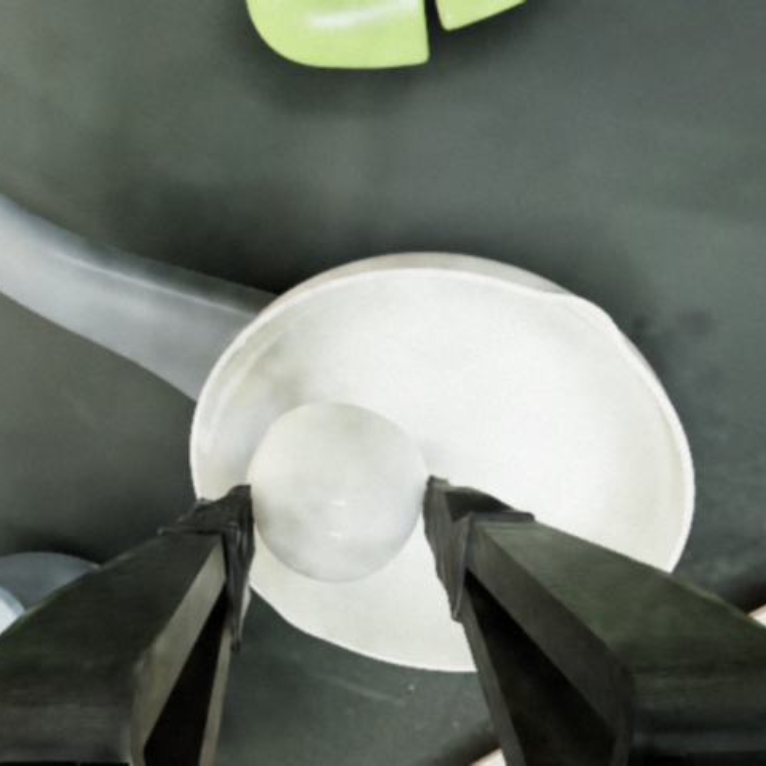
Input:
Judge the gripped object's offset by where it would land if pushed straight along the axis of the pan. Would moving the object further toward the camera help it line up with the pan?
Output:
No
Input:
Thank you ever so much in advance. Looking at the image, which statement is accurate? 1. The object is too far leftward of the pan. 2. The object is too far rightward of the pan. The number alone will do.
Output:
1
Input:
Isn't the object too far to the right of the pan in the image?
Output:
No
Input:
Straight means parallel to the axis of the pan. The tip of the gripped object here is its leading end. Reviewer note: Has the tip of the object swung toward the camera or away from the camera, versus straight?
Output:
The tip has swung 5° toward the camera.
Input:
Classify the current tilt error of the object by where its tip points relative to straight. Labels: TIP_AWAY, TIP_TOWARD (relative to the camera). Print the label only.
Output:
TIP_TOWARD
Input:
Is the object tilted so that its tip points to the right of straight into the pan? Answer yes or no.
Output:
no
